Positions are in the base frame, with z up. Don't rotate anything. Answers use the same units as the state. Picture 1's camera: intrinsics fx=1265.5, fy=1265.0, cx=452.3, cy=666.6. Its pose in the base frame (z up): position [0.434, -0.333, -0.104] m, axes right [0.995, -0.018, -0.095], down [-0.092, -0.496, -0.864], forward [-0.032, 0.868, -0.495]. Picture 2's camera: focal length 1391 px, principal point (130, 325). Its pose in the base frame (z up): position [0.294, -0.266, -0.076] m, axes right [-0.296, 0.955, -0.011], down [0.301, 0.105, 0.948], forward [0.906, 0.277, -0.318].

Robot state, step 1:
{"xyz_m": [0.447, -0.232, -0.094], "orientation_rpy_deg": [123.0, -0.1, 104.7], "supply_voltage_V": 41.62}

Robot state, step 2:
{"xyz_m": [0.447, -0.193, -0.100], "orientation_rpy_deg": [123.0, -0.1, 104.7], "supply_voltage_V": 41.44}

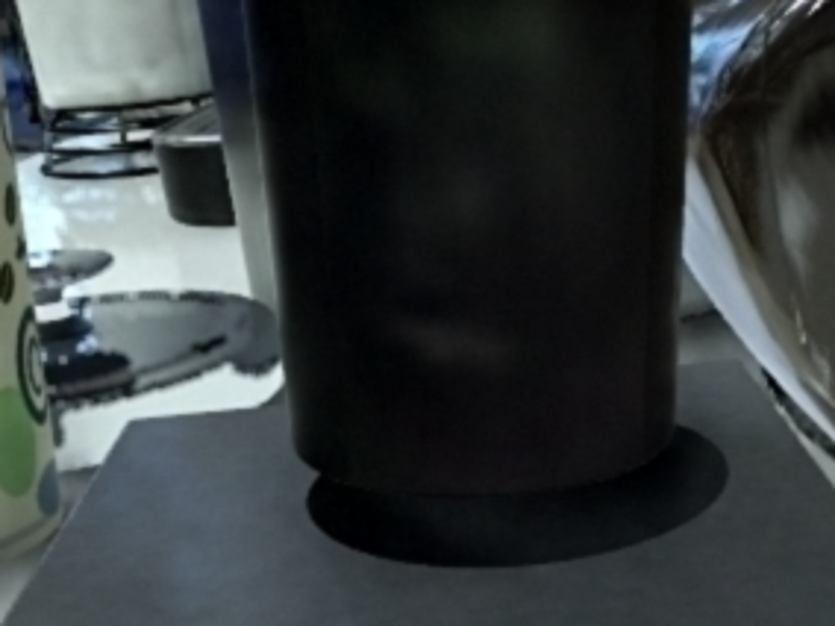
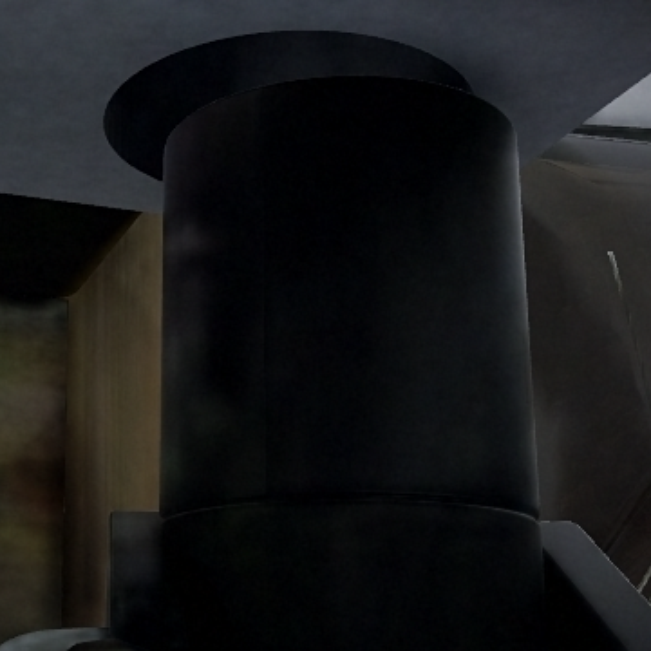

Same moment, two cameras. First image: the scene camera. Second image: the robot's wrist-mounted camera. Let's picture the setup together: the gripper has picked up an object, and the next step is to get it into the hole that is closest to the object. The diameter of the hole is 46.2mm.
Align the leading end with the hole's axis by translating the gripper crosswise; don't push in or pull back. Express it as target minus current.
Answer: [0.003, -0.005, 0.000]
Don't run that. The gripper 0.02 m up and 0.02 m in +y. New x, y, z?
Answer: [0.447, -0.173, -0.080]
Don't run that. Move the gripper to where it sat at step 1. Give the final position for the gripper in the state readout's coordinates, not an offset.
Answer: [0.447, -0.232, -0.094]
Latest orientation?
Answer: [123.0, -0.1, 104.7]
